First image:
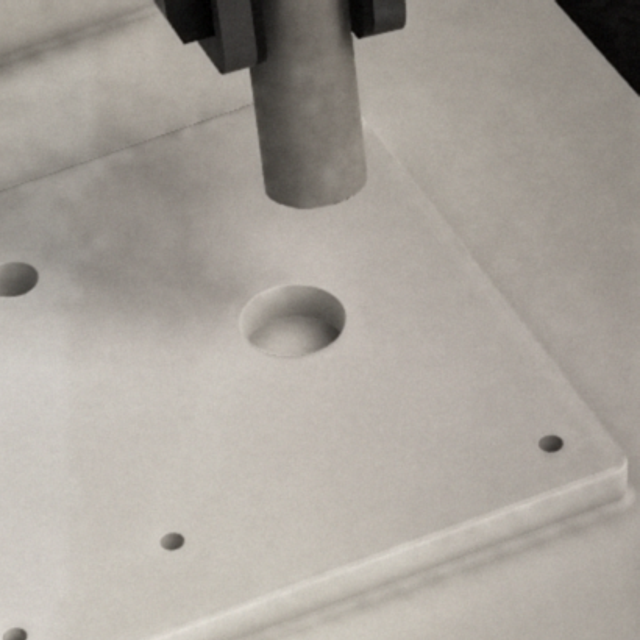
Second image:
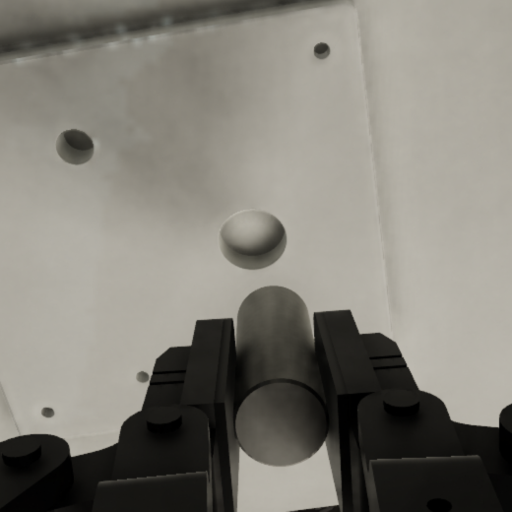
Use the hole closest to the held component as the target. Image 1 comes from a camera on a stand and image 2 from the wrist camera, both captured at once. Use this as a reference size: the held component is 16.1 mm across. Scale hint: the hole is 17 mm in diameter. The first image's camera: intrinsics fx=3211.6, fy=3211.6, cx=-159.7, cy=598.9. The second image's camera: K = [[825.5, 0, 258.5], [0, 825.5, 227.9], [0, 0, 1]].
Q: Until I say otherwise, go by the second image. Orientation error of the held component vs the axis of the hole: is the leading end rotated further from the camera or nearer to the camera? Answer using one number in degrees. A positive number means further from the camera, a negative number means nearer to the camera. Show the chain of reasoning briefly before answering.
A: If it were straight, the held component would be seen about 34° from end-on
It's seen about 21° from end-on
Its back end leans 34 - 21 = 13° nearer to the camera, so its leading end points further from the camera
Answer: +13

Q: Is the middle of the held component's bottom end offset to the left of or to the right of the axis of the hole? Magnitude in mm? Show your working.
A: Leading end at [273, 319], hole at [252, 240]
Gap along the axis ≈ 30.6 mm
Pushed straight in, it lands at [270, 252]
Its miss has a component of 17.4 px to the right
Scale that way ≈ 3.91 px/mm
Offset = 17.4 / 3.91 = 4.5 mm
Answer: Right, 4.5 mm

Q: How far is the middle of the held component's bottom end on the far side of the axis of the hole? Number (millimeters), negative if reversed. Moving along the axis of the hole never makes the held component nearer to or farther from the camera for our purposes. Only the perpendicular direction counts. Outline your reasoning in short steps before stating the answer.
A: The second image: leading end at [273, 319], hole at [252, 240]
The first image: leading end at [316, 185], hole at [292, 319]
Let g be the gap along the axis, d the offset away from the second image's camera, and s the offset to the right in the second image
s ≈ 4.4 mm
In the second image it looks 17.7 mm out along the axis: 0.47 g + 0.88 d - 0.02 s = 17.7
In the first image it looks 20.7 mm out along the axis: 0.74 g - 0.66 d + 0.16 s = 20.7
Solving: g = 30.5 mm, d = 3.9 mm
Answer: +3.9
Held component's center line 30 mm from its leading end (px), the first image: [295, 11]
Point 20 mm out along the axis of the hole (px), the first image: [285, 228]
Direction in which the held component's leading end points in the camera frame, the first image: [0.19, 0.82, 0.55]
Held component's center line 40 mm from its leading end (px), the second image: [279, 399]
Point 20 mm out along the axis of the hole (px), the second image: [252, 280]
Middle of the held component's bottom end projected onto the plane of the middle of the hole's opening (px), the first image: [325, 328]

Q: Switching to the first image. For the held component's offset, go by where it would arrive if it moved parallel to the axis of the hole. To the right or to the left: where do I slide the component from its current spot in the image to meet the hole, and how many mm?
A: To the left, 5.2 mm

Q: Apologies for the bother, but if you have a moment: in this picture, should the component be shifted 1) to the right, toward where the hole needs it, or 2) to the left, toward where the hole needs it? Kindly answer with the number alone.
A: 2

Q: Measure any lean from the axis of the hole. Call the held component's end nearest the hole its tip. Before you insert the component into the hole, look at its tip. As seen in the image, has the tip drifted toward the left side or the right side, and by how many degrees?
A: The right side, 3 degrees

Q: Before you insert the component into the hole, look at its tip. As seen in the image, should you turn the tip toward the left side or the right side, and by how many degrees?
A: The left side, 3 degrees

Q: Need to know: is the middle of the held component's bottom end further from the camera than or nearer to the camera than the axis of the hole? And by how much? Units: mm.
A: Nearer, 2.7 mm

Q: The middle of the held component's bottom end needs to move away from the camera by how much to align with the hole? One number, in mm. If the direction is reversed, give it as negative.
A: +2.7
